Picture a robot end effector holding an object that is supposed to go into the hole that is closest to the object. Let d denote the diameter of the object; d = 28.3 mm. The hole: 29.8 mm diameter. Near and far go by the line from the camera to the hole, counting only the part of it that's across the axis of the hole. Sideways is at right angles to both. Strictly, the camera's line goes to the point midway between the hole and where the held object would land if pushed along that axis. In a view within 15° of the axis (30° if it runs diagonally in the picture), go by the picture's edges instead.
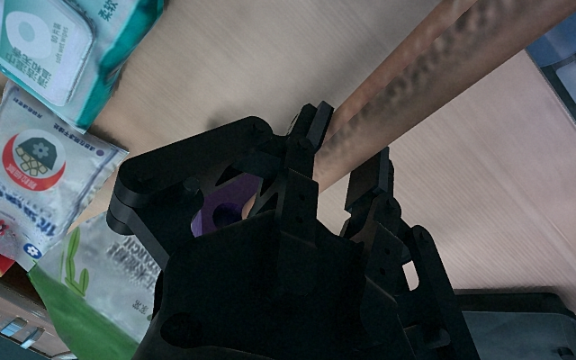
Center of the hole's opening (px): x=231, y=219
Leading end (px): x=258, y=216
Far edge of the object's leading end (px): x=267, y=203
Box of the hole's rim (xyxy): [212, 202, 248, 236]
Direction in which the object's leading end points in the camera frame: [-0.43, 0.39, 0.81]
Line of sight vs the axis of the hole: 33°
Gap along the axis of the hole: 7.9 mm
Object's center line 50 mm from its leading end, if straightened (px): x=285, y=182
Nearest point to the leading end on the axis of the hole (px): x=234, y=214
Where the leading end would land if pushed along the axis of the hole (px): x=254, y=220

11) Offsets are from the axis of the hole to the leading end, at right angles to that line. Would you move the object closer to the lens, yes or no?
Yes

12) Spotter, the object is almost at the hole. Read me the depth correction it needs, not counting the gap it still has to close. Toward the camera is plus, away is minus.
+12.3 mm

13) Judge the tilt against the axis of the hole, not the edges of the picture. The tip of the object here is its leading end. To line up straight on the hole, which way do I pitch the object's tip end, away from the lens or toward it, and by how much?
Toward the lens, 9°

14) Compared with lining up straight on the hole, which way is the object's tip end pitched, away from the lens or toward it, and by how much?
Away from the lens, 9°

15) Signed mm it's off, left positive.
-15.6 mm

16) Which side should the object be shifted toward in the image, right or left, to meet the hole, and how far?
Left, 15.6 mm
